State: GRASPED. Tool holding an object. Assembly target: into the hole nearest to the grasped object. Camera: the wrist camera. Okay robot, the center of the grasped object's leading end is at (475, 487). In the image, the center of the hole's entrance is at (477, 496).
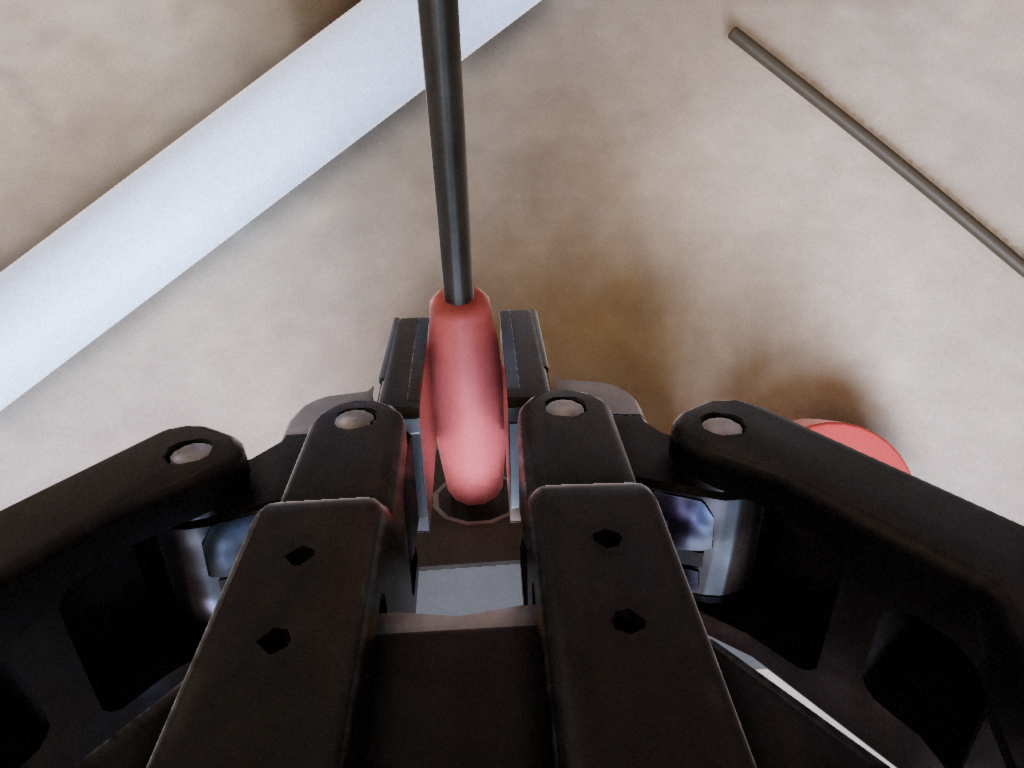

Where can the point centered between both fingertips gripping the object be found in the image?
(467, 363)
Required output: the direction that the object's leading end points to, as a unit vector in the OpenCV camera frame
[0.01, 0.72, 0.70]
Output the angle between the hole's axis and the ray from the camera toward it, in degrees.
56 deg
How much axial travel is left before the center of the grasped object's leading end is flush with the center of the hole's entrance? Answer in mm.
2.8 mm
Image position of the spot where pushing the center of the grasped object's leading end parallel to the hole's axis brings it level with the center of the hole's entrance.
(476, 498)
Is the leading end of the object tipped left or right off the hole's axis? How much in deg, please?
Right, 1 deg
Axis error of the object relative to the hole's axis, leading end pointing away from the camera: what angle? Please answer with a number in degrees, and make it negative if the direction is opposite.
+20
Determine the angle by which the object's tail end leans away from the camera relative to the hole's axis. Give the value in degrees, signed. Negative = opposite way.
-20
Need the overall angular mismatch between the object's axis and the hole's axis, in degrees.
20 deg
